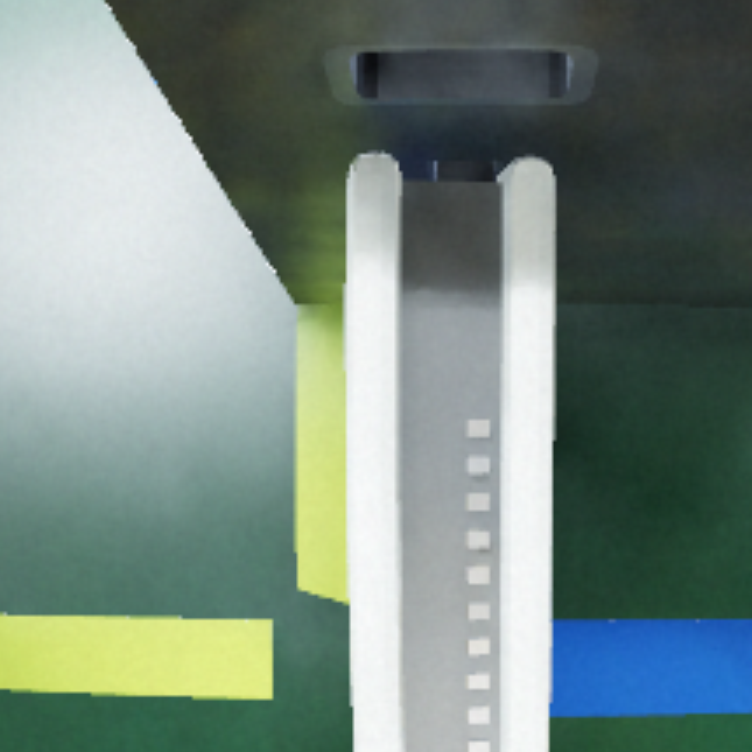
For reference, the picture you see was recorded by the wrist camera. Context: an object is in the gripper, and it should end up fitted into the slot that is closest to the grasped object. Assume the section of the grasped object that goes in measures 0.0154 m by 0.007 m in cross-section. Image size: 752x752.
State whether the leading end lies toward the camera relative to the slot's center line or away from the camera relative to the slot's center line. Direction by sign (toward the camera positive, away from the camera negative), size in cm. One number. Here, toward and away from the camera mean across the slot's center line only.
-0.49
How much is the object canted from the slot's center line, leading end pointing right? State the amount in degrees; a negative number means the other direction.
0
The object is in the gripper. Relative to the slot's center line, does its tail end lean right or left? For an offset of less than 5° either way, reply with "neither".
neither
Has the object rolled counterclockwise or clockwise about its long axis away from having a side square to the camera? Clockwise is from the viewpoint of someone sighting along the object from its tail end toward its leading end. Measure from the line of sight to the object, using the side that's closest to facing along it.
clockwise
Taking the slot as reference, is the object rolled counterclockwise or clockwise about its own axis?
clockwise
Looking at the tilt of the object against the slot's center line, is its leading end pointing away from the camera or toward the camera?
toward
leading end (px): (449, 159)
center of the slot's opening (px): (461, 75)
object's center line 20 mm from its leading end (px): (448, 418)
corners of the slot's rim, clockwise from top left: (346, 52), (574, 51), (566, 99), (358, 100)
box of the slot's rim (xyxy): [346, 51, 574, 100]
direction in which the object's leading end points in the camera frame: [0.00, -0.99, -0.17]
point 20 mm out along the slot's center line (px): (458, 333)
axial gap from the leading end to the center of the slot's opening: 0.48 cm
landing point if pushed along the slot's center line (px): (450, 104)
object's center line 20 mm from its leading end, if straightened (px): (446, 414)
